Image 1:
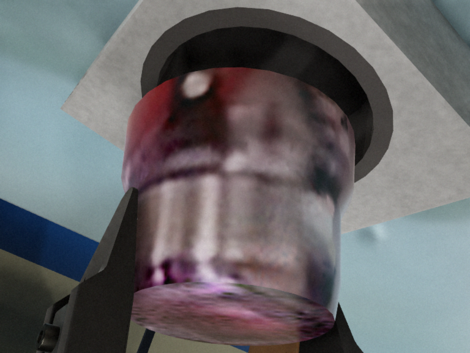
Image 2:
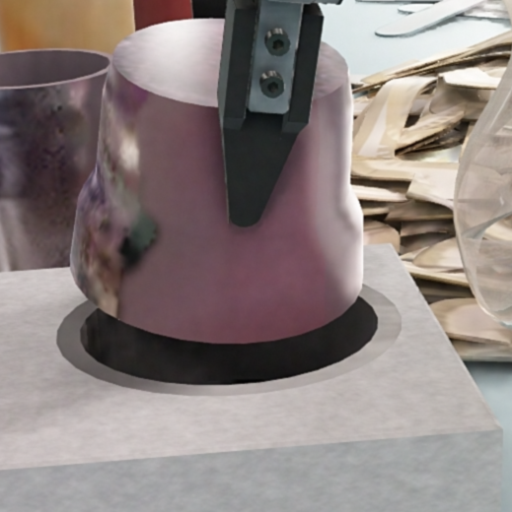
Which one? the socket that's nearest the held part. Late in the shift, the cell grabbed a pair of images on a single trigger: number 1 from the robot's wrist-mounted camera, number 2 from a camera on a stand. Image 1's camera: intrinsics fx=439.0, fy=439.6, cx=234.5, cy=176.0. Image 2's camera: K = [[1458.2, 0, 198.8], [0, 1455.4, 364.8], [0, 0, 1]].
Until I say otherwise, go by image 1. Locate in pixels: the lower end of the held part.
[239, 153]
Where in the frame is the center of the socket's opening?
[259, 122]
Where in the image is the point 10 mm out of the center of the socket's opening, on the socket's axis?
[253, 141]
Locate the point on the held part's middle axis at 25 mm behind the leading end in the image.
[235, 212]
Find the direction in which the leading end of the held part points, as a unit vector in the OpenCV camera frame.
[0.06, -0.83, 0.56]
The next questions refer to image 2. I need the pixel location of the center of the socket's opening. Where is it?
[228, 323]
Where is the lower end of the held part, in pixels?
[216, 264]
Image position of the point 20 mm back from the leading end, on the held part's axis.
[221, 201]
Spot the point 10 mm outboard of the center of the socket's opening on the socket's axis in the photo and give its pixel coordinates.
[226, 291]
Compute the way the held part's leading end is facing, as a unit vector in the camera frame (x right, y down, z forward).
[-0.05, 0.83, 0.55]
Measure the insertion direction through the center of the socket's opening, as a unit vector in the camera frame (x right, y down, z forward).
[0.05, 0.92, 0.40]
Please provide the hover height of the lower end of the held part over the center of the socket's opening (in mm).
17.1
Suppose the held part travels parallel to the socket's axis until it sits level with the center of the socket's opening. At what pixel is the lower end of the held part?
[219, 320]
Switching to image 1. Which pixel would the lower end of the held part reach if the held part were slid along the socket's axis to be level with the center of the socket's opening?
[250, 120]
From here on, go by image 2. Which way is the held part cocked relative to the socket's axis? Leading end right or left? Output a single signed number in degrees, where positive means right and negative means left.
-6
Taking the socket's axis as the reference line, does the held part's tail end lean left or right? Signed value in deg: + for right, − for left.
6
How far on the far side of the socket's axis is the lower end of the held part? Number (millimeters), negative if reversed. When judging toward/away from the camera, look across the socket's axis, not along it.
2.9
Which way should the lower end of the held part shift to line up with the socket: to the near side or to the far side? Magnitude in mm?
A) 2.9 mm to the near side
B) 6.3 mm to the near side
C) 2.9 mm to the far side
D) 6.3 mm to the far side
A
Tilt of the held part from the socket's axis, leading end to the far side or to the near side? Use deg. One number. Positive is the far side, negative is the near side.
10
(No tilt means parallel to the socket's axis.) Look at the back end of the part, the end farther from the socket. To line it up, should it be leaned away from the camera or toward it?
Away
